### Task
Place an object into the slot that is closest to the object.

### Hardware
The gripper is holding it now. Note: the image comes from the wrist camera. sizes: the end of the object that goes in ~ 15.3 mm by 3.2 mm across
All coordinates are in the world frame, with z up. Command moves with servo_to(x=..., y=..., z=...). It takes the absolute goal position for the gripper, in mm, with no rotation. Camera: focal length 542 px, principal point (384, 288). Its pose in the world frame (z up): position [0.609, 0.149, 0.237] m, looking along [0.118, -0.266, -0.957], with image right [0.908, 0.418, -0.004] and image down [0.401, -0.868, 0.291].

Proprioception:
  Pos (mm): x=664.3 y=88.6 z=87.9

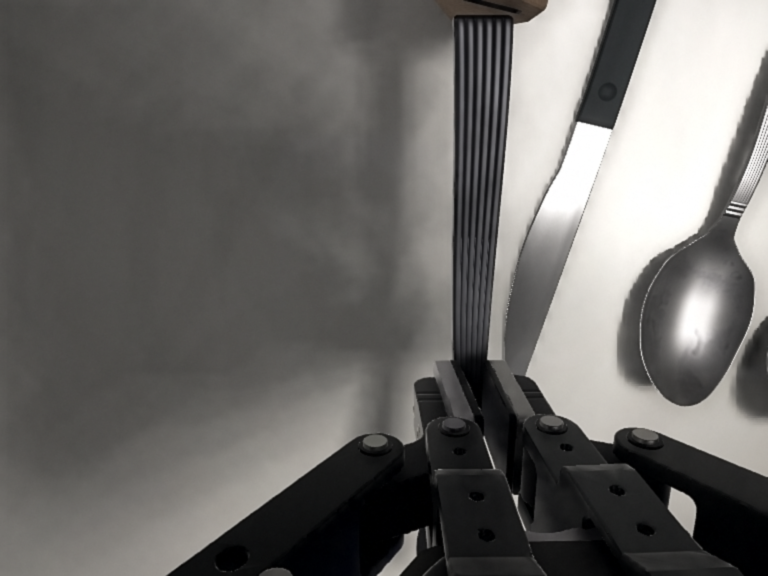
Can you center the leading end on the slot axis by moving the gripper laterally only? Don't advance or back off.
servo_to(x=664.3, y=88.6, z=87.5)
